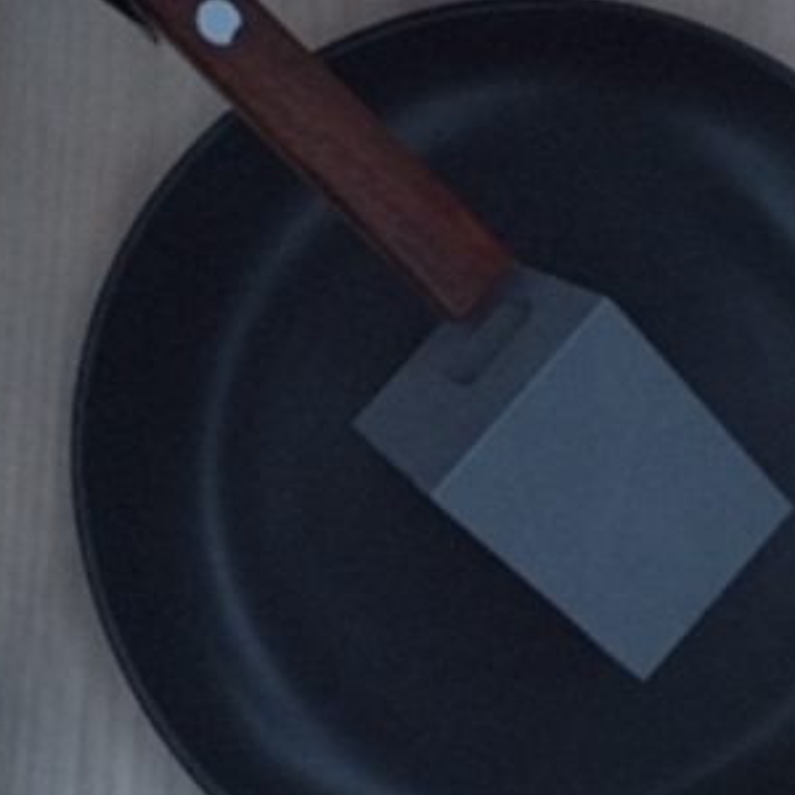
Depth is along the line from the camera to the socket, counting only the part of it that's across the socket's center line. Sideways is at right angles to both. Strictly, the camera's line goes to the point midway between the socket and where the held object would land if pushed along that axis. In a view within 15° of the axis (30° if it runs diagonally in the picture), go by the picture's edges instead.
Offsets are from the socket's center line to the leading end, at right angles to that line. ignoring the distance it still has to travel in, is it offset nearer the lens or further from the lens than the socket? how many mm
further from the lens, 8.6 mm
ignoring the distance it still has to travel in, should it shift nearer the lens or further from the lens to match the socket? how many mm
nearer the lens, 8.6 mm
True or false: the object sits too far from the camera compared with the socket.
True
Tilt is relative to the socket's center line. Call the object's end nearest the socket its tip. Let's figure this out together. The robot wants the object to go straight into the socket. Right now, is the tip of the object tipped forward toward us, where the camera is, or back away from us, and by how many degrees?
Forward toward us, 9 degrees.
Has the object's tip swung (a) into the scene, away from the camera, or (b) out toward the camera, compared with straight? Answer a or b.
b
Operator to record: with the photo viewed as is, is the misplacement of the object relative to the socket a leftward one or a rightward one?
Rightward
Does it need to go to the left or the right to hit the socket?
left
